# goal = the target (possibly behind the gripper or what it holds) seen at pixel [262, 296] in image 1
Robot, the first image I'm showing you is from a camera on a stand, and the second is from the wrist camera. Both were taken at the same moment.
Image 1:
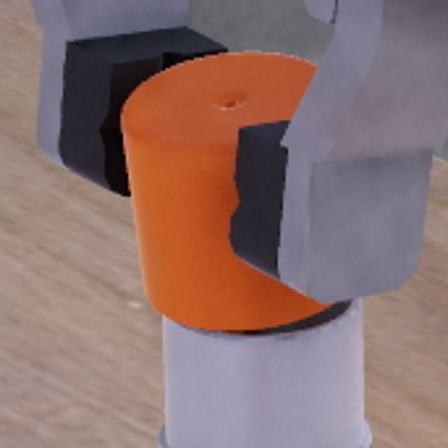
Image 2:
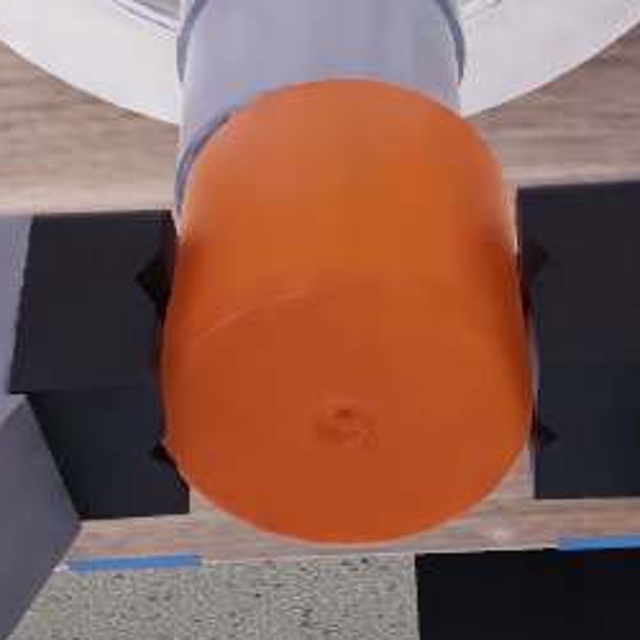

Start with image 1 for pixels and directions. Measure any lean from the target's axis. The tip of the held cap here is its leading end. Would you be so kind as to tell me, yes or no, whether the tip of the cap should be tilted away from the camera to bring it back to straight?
No

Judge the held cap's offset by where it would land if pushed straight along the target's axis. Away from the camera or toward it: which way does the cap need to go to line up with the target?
toward

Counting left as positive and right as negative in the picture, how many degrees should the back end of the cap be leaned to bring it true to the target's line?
-5°

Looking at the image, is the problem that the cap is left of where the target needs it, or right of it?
It's left of it.

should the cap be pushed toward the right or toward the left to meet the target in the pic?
toward the right

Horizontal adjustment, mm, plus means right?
1.1 mm
